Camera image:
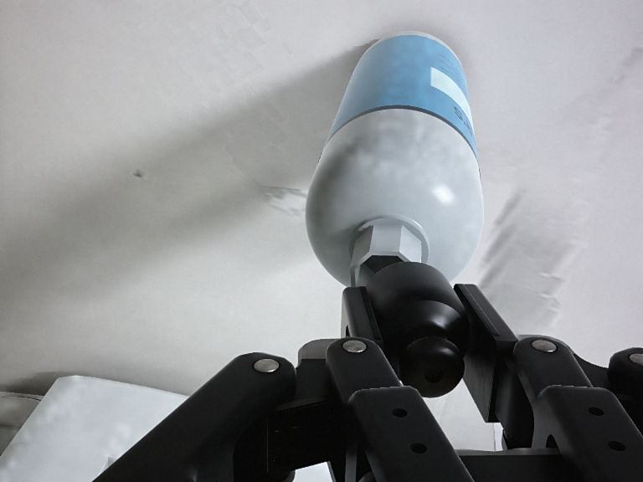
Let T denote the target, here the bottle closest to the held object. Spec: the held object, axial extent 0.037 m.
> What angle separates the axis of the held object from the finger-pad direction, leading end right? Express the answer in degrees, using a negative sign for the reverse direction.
0
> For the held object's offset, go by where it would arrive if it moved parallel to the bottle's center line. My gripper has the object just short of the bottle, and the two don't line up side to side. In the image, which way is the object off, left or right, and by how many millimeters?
Right, 7 mm
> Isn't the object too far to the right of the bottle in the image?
Yes
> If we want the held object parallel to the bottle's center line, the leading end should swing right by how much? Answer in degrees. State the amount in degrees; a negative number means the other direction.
12
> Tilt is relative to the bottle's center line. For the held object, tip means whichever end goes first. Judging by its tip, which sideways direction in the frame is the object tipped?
Left
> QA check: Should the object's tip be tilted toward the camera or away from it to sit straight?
The tip should be tilted 11° toward the camera.
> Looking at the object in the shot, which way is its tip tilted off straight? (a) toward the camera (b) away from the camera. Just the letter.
b
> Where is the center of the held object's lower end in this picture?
[405, 303]
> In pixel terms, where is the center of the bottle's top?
[385, 280]
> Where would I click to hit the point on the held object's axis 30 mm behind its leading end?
[427, 359]
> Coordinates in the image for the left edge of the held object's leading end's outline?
[358, 302]
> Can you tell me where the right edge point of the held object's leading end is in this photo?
[452, 304]
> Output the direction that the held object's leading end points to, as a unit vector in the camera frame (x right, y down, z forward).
[-0.05, -0.36, 0.93]
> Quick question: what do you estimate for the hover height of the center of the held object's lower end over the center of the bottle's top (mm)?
9 mm
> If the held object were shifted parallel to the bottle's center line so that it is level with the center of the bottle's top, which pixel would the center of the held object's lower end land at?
[406, 285]
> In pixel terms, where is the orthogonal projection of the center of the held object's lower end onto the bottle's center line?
[383, 298]
